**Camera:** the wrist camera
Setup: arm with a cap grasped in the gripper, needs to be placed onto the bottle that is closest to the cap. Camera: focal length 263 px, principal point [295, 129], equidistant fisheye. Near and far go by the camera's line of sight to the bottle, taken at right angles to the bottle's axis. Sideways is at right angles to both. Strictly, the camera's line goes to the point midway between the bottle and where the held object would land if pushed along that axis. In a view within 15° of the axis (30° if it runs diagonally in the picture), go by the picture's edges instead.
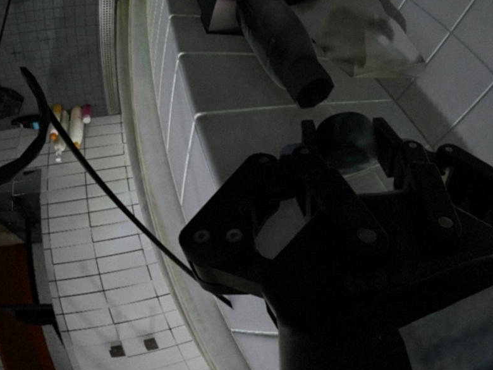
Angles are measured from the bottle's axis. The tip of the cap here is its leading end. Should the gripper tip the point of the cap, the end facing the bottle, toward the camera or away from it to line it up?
Toward the camera
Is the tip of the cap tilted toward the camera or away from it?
away
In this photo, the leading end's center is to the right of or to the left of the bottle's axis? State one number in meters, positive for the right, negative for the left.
0.0022
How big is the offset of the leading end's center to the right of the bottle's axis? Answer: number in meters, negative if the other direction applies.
0.0022
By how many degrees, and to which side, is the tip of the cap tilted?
20° to the right
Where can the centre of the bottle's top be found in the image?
[315, 93]
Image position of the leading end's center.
[343, 128]
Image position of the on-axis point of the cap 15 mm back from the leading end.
[347, 149]
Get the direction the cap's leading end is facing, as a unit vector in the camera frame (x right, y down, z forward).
[-0.05, -0.81, 0.58]
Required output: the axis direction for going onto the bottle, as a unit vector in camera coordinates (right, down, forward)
[-0.45, -0.76, 0.47]
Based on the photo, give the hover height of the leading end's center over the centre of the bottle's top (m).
0.0327
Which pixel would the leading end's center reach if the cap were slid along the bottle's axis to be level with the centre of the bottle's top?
[318, 92]
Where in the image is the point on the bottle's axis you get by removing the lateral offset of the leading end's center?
[340, 130]
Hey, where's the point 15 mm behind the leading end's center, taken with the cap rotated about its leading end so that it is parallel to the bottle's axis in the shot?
[356, 147]
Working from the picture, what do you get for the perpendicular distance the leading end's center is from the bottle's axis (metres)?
0.0023
